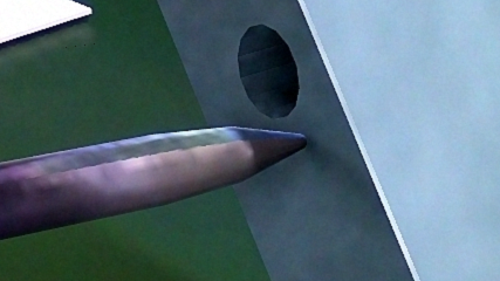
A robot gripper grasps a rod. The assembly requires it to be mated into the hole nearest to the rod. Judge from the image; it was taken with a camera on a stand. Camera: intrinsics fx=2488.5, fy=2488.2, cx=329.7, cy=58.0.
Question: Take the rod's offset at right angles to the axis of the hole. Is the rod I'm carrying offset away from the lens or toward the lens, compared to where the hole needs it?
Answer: It's offset toward the lens.
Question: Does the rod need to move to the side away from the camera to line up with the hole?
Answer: Yes
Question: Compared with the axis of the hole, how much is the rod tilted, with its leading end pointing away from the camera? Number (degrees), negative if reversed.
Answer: 9
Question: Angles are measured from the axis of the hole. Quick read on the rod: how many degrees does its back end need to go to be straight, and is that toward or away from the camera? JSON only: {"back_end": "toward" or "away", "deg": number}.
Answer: {"back_end": "away", "deg": 9}
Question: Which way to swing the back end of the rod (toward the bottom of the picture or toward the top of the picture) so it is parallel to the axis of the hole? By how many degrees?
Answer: 5° down
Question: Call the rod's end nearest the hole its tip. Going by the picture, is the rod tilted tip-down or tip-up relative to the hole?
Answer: tip-down
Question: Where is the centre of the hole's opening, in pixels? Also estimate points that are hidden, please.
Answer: (267, 72)
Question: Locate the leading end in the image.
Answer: (301, 141)
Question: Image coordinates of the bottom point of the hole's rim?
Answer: (282, 119)
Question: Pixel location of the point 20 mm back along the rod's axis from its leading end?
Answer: (184, 164)
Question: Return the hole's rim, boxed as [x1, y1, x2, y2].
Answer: [238, 25, 298, 118]
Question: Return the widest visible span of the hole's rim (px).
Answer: 98
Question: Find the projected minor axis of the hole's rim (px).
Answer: 56
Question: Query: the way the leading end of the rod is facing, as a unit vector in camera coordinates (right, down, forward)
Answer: [0.69, -0.12, 0.71]
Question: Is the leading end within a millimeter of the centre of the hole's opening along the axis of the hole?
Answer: yes
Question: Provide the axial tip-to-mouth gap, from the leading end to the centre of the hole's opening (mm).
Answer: 0.5
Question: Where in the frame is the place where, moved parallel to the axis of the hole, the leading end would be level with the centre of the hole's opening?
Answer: (304, 140)
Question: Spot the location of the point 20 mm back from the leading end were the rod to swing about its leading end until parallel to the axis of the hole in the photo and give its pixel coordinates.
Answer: (172, 182)
